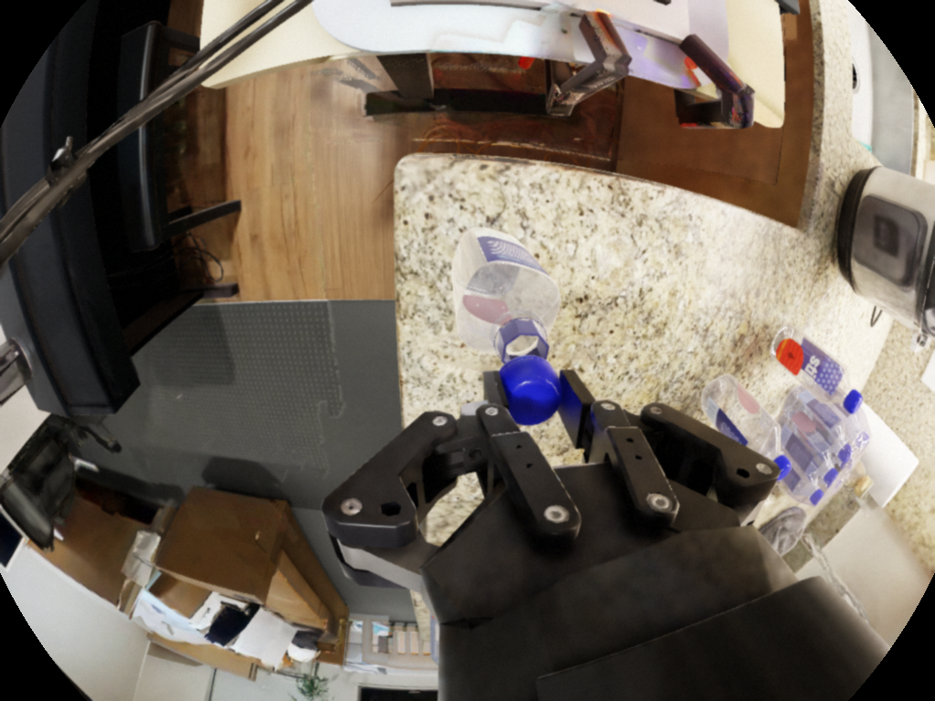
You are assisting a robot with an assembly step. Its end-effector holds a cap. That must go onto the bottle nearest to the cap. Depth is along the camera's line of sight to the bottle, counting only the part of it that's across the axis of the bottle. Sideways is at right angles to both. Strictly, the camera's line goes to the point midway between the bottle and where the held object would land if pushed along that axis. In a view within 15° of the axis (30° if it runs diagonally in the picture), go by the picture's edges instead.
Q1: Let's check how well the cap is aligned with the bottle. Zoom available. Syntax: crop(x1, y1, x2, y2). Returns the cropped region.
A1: crop(460, 310, 600, 450)
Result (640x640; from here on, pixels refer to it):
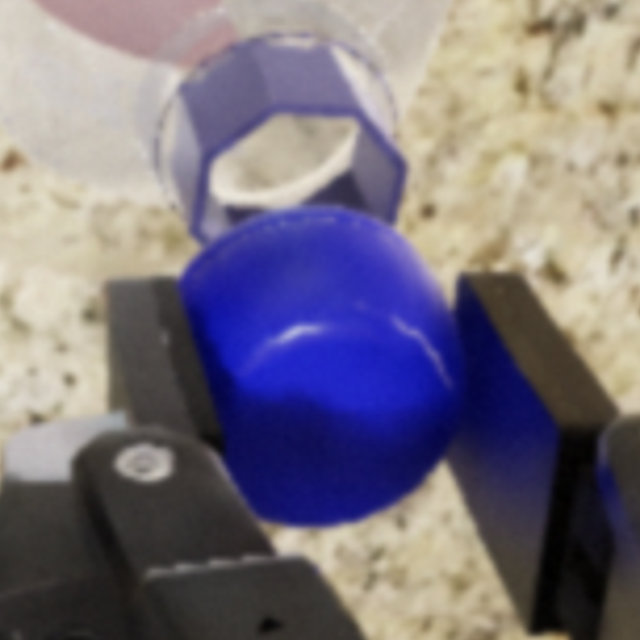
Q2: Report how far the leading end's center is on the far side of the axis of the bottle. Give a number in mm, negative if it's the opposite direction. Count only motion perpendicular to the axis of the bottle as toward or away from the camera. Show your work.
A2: Leading end at [298, 322], bottle at [299, 200]
Gap along the axis ≈ 14.2 mm
Pushed straight on, it lands at [274, 253]
Its miss has a component of 40.8 px away from the camera
Scale that way ≈ 7.09 px/mm
Offset = 40.8 / 7.09 = 5.8 mm
Final answer: 5.8
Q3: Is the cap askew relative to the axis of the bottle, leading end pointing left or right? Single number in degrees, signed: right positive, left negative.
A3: 2
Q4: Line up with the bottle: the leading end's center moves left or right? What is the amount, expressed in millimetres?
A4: right, 5.0 mm
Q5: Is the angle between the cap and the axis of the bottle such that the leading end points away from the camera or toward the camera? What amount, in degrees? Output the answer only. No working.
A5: away, 4°
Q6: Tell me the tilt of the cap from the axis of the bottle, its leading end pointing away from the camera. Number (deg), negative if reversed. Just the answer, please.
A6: 4
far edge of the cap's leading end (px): [337, 427]
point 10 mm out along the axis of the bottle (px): [318, 246]
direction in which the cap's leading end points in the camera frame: [-0.02, -0.46, 0.89]
